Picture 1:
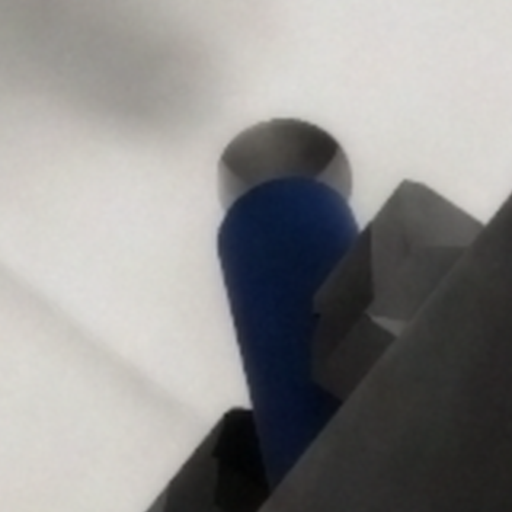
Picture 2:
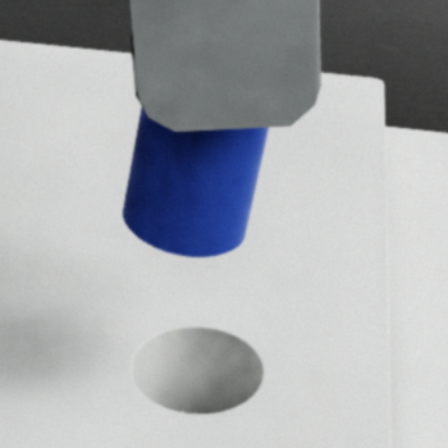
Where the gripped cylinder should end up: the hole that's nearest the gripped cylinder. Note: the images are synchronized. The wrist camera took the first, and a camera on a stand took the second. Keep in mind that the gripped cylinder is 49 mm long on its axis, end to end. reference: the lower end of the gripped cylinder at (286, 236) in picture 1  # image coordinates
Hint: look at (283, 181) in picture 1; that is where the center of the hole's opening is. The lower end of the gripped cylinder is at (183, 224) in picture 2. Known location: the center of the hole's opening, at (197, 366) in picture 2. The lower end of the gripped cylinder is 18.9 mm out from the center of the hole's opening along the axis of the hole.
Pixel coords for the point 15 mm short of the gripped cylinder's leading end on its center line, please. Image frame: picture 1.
(312, 322)

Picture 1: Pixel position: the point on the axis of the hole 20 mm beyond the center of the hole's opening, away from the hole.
(293, 269)

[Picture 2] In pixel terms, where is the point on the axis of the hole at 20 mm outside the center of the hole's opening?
(203, 226)

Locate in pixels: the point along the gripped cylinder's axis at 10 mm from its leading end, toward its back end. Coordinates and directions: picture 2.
(198, 152)

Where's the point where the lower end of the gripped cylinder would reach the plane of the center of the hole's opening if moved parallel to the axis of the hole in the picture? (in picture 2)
(178, 353)

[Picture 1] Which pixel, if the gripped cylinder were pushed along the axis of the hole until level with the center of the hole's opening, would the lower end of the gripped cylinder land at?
(277, 156)

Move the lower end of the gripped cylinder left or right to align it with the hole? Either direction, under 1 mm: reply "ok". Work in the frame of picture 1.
ok

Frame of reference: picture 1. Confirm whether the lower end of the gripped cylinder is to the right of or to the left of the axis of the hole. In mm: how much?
0 mm

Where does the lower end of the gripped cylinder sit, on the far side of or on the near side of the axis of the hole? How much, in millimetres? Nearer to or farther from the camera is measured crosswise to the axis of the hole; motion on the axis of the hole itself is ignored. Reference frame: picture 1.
4 mm to the near side

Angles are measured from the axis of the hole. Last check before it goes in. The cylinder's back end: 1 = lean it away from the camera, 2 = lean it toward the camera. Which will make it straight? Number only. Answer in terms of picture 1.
2

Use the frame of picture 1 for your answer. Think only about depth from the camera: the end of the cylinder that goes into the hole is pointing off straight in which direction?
Toward the camera

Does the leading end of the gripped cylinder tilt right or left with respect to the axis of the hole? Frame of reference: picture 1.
left

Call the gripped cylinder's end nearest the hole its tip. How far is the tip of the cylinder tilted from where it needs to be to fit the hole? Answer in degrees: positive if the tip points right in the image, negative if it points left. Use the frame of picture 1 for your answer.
-6°

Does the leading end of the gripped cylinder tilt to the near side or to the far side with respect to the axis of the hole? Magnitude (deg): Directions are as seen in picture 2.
0°
